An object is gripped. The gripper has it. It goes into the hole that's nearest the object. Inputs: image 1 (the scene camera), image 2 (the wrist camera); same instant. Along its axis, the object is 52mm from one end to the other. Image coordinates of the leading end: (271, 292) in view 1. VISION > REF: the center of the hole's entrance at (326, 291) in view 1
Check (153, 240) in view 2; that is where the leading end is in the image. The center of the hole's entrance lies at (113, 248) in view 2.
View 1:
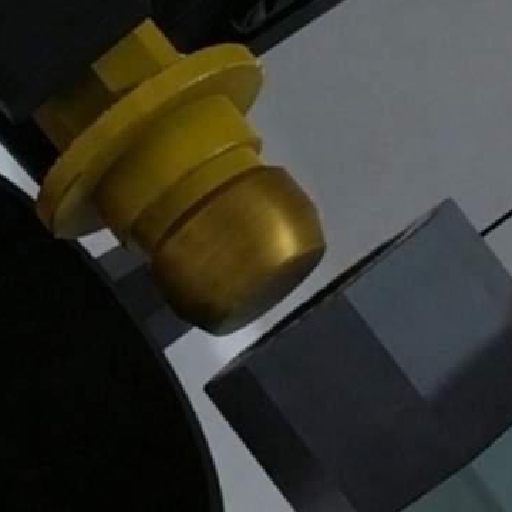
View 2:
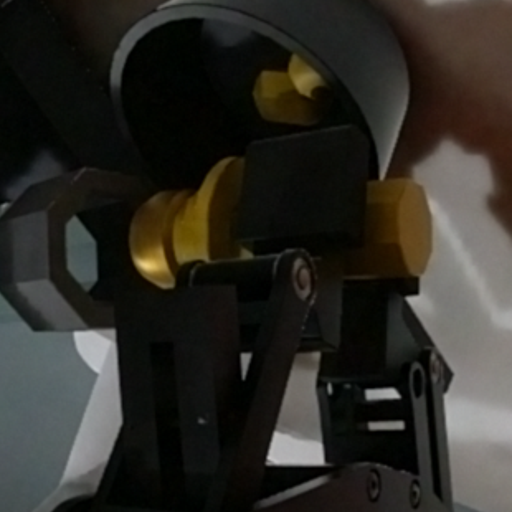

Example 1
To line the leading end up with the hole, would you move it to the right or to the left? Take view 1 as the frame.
right

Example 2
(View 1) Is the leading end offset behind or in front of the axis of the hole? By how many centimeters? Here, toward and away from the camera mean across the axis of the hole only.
behind, 0.58 cm

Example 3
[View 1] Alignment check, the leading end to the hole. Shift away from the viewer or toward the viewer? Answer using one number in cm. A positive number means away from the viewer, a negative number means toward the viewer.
-0.58

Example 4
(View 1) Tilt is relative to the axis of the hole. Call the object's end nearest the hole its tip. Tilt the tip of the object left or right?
Left

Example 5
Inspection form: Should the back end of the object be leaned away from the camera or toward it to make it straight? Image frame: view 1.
The back end should be leaned 13.0° toward the camera.

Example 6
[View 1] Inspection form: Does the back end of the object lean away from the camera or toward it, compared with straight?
The back end leans 13.0° away from the camera.
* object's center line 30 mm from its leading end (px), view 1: (97, 75)
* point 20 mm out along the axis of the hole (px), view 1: (205, 131)
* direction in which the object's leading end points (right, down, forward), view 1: [0.62, 0.74, -0.26]
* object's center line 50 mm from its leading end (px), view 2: (404, 228)
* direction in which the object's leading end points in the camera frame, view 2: [-0.91, 0.09, 0.40]
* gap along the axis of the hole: 0.31 cm
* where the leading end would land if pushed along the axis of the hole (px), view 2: (143, 242)
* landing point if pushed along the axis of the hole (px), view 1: (290, 316)
